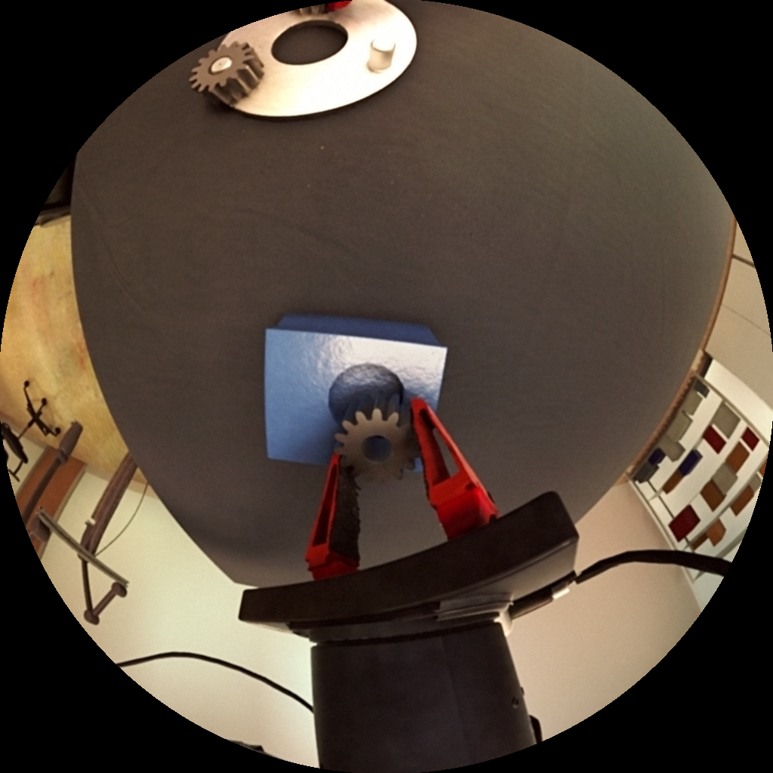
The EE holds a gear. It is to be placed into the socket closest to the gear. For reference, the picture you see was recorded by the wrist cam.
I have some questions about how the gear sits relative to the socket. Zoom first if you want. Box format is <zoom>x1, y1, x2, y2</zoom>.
<zoom>290, 330, 480, 520</zoom>
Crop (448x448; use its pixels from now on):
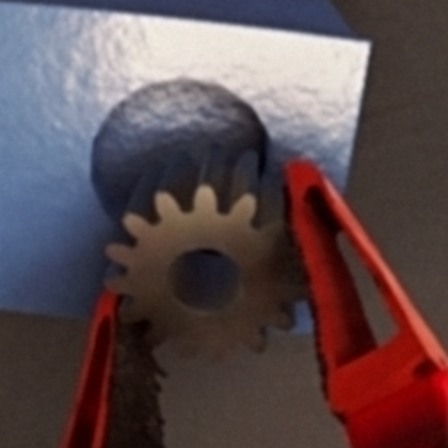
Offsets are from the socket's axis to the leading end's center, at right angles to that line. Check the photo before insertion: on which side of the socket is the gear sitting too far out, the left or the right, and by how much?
The right, 6 mm
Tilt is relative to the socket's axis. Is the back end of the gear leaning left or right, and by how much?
Left, 8°
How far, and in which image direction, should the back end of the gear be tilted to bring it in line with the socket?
8° to the right
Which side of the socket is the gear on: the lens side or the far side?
the far side
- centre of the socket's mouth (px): (182, 168)
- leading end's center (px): (215, 226)
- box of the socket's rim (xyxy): [90, 78, 273, 250]
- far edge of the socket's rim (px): (192, 251)
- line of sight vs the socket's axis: 19°
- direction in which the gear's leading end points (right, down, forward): [0.06, -0.31, 0.95]
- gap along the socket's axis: 7 mm
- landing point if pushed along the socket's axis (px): (213, 214)
